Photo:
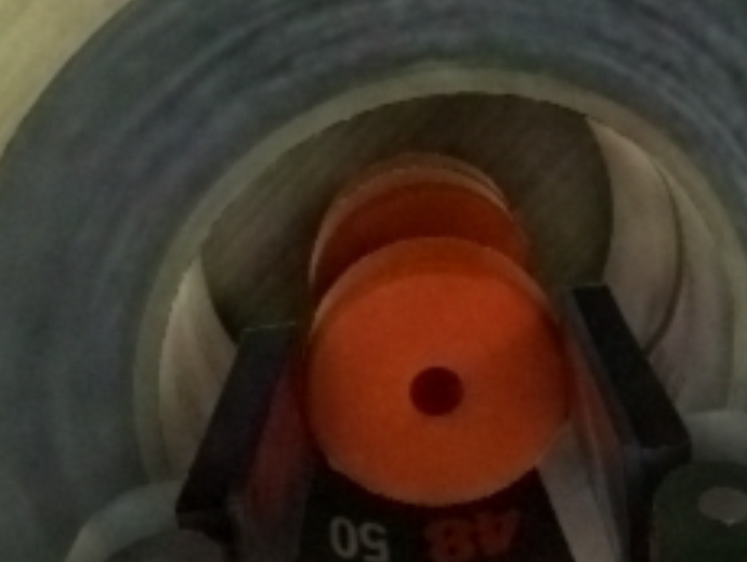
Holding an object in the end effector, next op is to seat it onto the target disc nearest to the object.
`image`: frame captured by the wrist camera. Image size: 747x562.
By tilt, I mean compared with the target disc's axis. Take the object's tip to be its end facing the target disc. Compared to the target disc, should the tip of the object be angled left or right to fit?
Left.

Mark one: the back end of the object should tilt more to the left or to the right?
right

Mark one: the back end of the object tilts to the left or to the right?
left

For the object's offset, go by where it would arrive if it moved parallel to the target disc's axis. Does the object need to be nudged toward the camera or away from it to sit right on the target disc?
Toward it

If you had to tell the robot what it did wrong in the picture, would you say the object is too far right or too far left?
I'd say it's too far left.

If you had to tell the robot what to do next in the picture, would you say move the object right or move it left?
I'd say move it right.

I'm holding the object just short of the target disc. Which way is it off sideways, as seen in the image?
Left.
